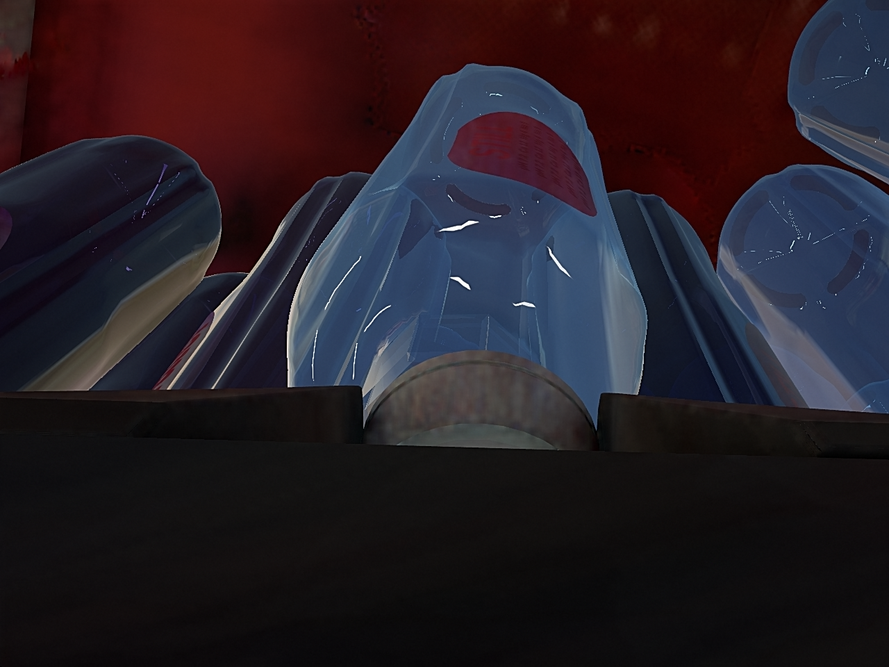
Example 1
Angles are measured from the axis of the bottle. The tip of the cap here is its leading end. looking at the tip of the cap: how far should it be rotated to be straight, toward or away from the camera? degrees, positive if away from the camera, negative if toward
+3°
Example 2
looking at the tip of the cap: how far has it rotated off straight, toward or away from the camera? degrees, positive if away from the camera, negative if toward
-3°
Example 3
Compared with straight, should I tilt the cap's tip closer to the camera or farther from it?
Farther from the camera.
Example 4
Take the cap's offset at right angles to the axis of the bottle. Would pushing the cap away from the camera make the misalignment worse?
Yes
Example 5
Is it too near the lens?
No
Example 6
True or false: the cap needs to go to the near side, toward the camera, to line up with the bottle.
True
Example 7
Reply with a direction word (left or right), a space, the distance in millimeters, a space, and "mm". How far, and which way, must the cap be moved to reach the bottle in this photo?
left 4.3 mm
